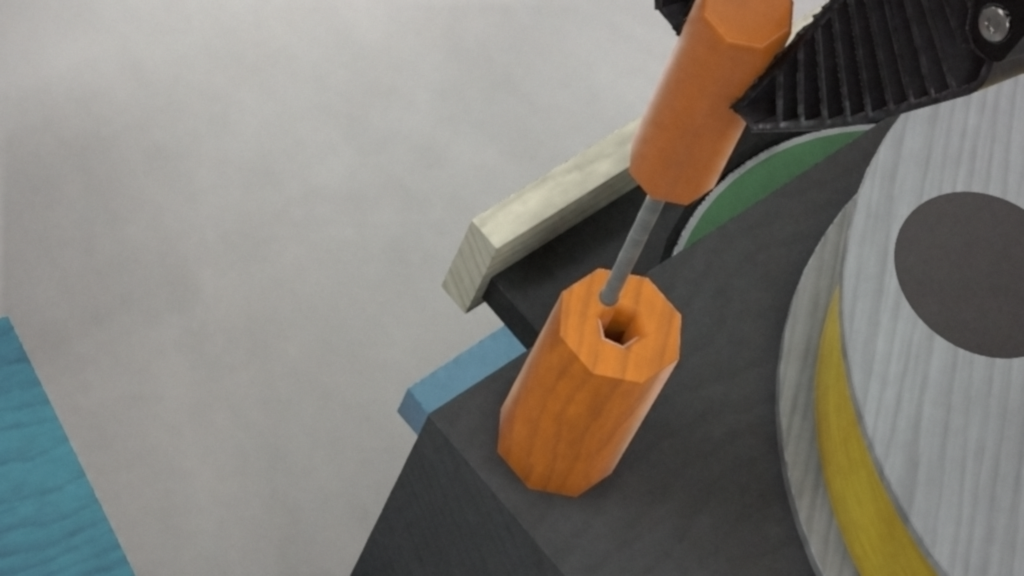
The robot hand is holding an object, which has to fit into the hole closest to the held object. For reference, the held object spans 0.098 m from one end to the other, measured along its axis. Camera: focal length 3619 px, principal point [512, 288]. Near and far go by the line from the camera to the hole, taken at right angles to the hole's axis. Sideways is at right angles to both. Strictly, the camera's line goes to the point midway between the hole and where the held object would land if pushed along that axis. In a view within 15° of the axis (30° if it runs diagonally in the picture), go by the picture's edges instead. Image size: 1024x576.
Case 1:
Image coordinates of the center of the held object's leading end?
[606, 301]

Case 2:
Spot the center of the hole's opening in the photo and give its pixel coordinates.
[620, 324]

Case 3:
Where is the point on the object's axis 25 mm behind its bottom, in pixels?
[639, 233]

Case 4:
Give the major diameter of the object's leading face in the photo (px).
20

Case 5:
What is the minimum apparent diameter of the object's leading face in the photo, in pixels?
18

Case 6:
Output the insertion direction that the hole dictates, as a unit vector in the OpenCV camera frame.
[-0.25, 0.50, 0.83]

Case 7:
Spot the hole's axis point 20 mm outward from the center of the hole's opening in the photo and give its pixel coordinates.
[652, 267]

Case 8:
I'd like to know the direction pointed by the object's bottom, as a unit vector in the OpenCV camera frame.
[-0.19, 0.45, 0.87]

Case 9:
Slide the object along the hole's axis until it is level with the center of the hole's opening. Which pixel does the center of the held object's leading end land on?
[584, 342]

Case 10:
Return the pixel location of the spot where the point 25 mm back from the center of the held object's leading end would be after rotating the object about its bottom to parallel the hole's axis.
[647, 226]

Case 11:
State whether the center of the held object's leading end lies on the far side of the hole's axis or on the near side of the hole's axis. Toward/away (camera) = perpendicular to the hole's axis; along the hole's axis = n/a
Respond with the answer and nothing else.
near side

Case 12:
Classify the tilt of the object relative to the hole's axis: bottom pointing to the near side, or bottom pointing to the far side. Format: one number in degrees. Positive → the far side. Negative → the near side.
5

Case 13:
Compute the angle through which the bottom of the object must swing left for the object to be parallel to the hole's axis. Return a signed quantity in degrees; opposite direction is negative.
1

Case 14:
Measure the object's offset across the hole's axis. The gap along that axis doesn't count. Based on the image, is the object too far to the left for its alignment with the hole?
Yes

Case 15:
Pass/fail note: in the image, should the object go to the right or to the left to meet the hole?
To the right
